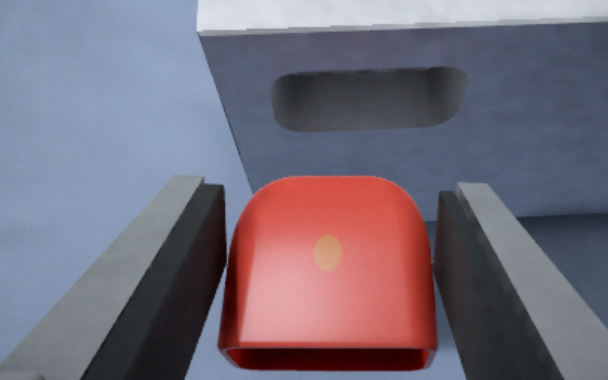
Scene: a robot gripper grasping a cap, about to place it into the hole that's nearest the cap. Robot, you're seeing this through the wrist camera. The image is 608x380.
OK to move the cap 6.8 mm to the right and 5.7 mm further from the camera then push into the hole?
No. Tilt the cap's back end 3° to the right and 7° further from the camera, pivoting on its leading end. Twist it 3° clockwise, as seen from its back end. Then make that move, and slide it straight in.

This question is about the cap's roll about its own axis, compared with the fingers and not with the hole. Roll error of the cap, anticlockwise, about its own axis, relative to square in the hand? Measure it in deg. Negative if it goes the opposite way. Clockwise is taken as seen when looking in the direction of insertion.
+4

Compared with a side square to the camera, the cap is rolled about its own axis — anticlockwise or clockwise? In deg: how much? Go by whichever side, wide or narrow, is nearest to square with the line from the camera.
Anticlockwise, 3°
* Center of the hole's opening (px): (368, 102)
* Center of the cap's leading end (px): (332, 188)
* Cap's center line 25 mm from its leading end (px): (329, 356)
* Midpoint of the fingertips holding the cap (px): (329, 225)
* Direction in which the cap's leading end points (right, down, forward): [0.01, -0.87, 0.50]
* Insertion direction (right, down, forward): [-0.05, -0.92, 0.40]
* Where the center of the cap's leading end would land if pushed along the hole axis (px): (327, 88)
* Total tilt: 7°
